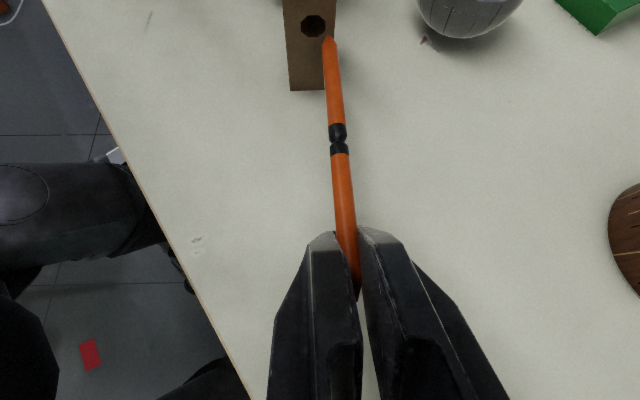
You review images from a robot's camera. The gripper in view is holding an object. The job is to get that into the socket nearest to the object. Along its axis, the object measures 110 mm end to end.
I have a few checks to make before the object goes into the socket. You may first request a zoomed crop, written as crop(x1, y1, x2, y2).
crop(260, 0, 370, 110)
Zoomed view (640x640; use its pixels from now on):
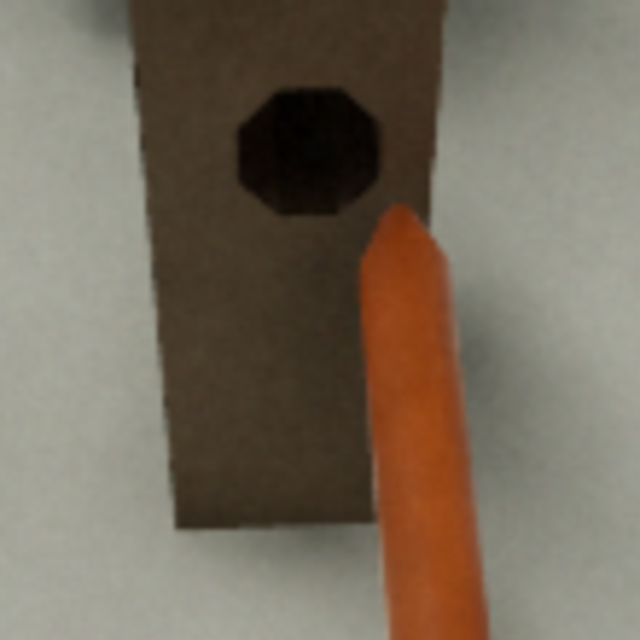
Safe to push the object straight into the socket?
Not yet. Swing the object's tail end 4° away from the camera, pivoting on its leading end. Move the object 6.1 mm left and 4.2 mm toward the camera. Then slide it straight in.
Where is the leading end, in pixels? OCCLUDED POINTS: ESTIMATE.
x=398, y=220
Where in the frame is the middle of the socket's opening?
x=309, y=154
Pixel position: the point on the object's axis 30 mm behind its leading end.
x=427, y=526
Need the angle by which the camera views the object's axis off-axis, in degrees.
38°
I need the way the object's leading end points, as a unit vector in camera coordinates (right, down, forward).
[-0.05, -0.90, 0.43]
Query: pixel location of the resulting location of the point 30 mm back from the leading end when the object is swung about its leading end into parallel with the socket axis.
x=433, y=547
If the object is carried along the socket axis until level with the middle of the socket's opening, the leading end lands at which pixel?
x=395, y=193
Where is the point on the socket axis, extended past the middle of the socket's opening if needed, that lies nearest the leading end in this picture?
x=311, y=182
